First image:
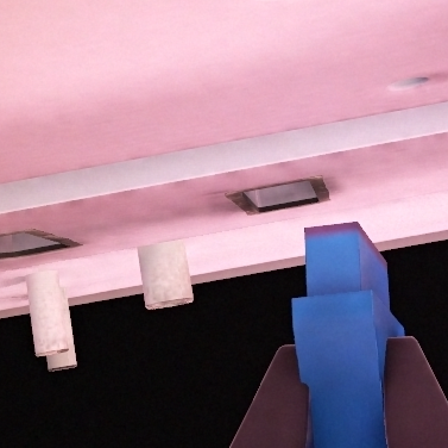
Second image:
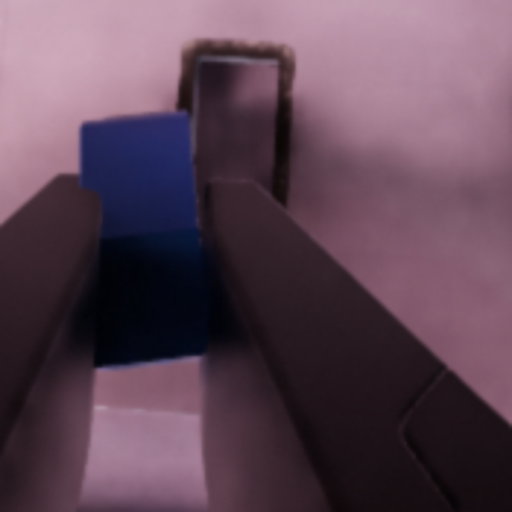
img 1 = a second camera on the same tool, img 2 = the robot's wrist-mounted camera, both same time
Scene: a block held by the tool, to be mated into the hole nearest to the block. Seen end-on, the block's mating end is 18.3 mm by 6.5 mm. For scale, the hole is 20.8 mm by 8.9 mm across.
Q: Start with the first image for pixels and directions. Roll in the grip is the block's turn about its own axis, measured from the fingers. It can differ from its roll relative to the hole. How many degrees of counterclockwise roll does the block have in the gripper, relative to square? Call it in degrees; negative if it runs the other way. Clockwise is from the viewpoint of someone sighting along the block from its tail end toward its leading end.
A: +8.2

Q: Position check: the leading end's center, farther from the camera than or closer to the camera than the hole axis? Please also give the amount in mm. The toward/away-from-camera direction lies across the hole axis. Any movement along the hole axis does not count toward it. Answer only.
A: 5.7 mm closer

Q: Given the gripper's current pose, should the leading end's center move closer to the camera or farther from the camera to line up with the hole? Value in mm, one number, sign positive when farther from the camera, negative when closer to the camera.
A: +5.7

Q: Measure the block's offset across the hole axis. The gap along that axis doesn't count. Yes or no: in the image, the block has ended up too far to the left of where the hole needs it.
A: No

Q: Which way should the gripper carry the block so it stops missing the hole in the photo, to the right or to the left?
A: It should carry it to the left.

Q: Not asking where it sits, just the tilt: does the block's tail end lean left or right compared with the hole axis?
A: Left

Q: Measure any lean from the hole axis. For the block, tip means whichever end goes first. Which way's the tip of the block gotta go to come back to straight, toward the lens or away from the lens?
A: Toward

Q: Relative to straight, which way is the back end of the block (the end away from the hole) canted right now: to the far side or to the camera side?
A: Camera side

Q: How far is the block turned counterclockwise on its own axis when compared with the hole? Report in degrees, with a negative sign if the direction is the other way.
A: +9.4
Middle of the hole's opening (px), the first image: (282, 197)
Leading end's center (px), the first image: (347, 246)
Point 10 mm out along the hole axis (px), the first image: (295, 272)
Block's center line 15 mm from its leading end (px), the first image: (354, 365)
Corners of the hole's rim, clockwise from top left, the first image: (238, 193), (309, 179), (320, 201), (258, 212)
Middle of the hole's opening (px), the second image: (231, 158)
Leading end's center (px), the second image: (146, 208)
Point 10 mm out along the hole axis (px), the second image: (227, 156)
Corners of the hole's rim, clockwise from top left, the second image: (195, 53), (280, 58), (268, 266), (180, 260)
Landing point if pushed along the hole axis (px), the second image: (155, 206)
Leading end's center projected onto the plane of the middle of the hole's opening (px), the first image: (336, 181)

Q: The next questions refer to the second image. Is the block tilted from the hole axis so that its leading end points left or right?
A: Left

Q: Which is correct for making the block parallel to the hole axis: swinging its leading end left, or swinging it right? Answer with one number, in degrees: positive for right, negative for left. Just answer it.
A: +5.9
